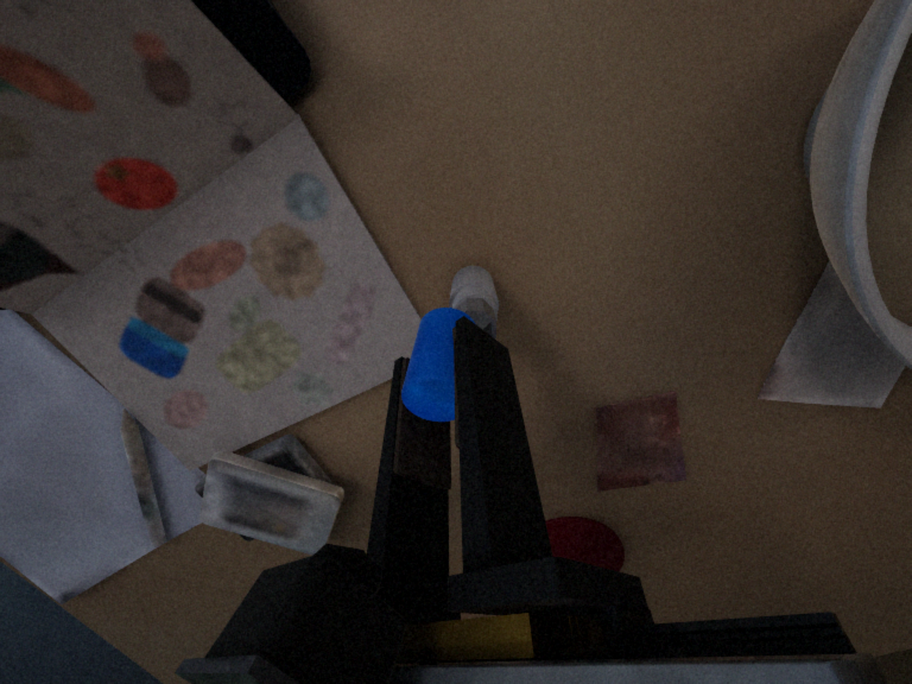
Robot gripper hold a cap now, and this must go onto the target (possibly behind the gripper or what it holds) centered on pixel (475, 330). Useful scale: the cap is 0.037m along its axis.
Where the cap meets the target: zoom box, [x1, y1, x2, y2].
[350, 260, 500, 410]
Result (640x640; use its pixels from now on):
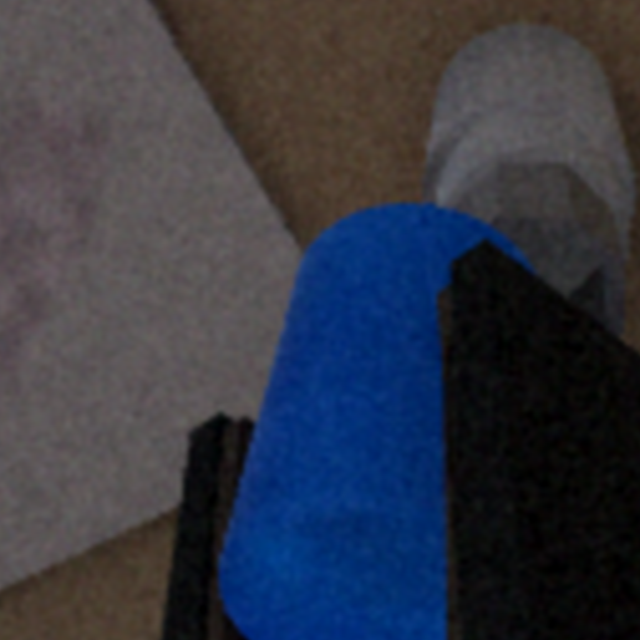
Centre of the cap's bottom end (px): [419, 301]
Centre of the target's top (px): [535, 302]
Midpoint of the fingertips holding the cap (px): [430, 415]
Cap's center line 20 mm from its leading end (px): [393, 451]
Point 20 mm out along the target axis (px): [540, 382]
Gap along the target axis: 5 mm
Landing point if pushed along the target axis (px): [421, 285]
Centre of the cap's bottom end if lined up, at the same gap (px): [536, 319]

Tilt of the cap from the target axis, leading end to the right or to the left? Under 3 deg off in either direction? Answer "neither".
Right

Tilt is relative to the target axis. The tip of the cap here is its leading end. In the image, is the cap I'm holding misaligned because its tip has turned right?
Yes

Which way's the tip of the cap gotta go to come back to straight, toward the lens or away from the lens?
Away

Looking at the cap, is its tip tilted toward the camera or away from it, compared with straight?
toward

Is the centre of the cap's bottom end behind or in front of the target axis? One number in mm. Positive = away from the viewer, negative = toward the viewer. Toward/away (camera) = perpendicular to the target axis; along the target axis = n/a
-1

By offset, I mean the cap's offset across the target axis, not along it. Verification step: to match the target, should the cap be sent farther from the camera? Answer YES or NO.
YES

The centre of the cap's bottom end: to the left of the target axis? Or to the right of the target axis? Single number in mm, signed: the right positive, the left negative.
-11

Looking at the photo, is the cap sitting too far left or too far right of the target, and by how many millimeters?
Too far left, 11 mm
